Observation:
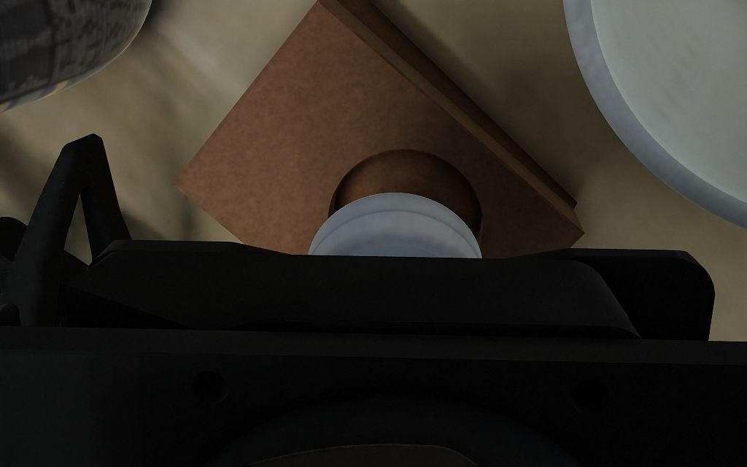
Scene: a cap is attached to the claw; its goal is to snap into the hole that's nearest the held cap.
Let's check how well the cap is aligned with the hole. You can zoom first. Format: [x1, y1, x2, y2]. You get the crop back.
[240, 130, 560, 450]
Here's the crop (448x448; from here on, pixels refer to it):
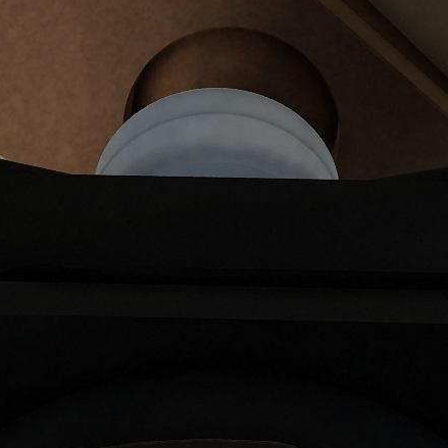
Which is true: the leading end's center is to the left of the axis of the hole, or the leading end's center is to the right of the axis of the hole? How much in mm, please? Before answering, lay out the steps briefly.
Leading end at (216, 198), hole at (230, 133)
Gap along the axis ≈ 38.2 mm
Pushed straight in, it lands at (231, 135)
Its miss has a component of 1.9 px to the right
Scale that way ≈ 5.05 px/mm
Offset = 1.9 / 5.05 = 0.4 mm
Answer: Right, 0.4 mm
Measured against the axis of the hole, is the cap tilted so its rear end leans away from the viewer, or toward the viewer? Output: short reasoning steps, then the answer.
Leading end at (216, 198)
10 mm back along its center line: (215, 229)
If it were straight, that would be at (210, 219)
The difference has a component of 9.0 px away from the viewer
At about 5.88 px/mm, that's 9.0 / 5.88 = 1.5 mm
Its rear end leans asin(1.5 / 10) = 9° that way, so its leading end points toward the viewer
Answer: Away
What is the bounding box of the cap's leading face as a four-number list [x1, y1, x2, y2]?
[93, 86, 338, 300]
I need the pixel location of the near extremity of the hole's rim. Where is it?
(256, 29)
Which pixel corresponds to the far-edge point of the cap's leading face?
(188, 298)
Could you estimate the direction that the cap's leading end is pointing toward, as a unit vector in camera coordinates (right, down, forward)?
[0.02, -0.45, 0.89]
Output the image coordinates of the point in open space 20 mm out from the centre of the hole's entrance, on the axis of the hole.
(222, 164)
